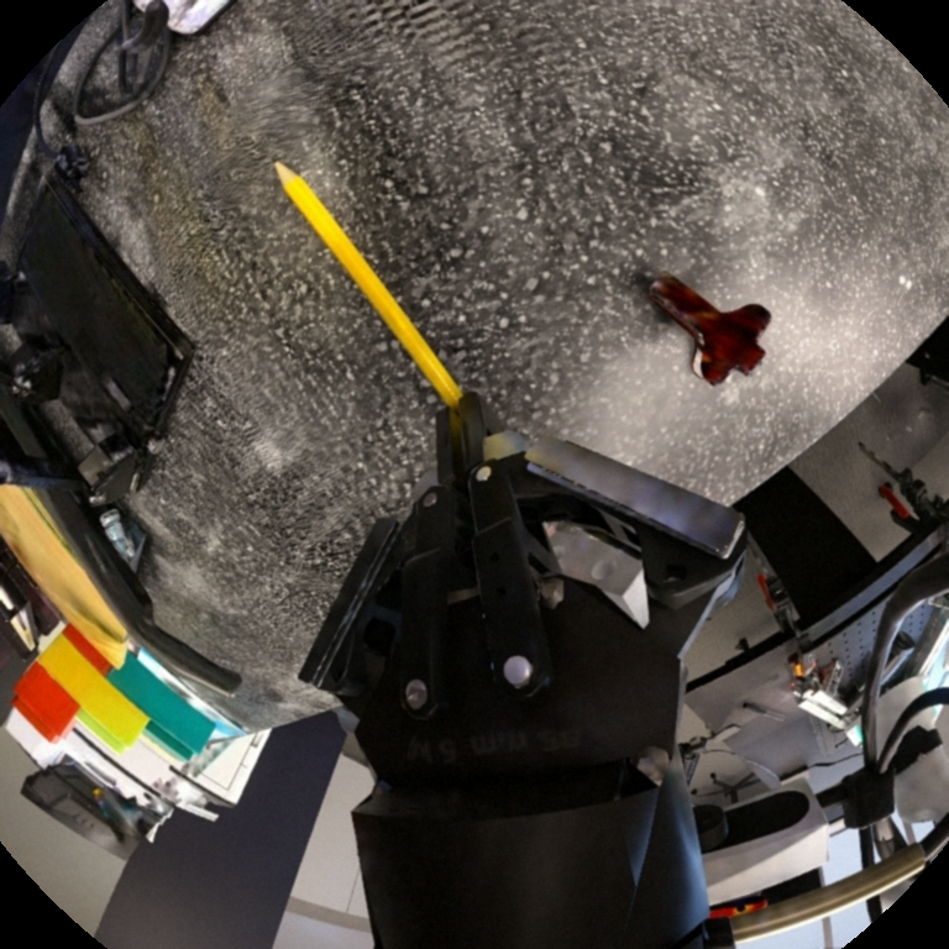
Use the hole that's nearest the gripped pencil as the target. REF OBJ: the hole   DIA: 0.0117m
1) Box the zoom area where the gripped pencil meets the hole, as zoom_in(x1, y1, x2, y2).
zoom_in(500, 490, 630, 620)
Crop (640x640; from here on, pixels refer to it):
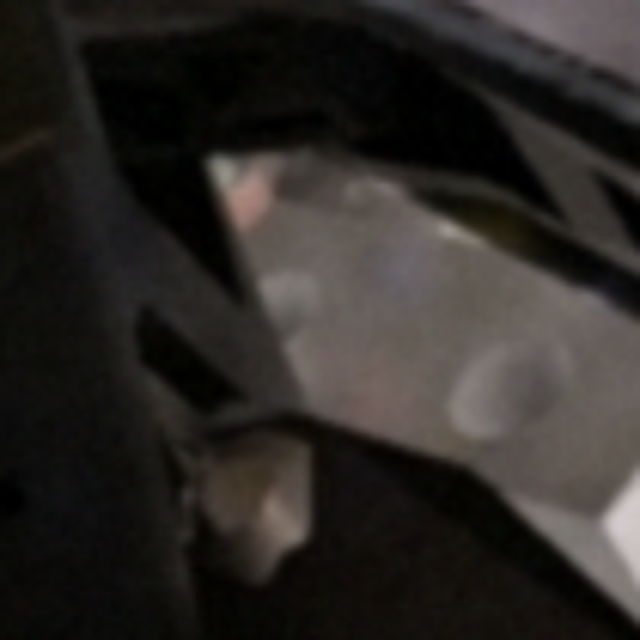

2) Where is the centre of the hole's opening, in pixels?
(265, 315)

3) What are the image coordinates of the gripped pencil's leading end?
(242, 205)

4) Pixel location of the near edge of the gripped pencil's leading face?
(256, 224)

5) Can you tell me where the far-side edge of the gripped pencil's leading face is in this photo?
(228, 187)

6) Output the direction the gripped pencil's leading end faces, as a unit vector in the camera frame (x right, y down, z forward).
[0.54, 0.70, 0.47]

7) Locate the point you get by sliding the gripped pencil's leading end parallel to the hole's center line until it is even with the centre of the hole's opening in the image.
(311, 303)

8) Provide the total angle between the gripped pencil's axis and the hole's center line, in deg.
9 deg
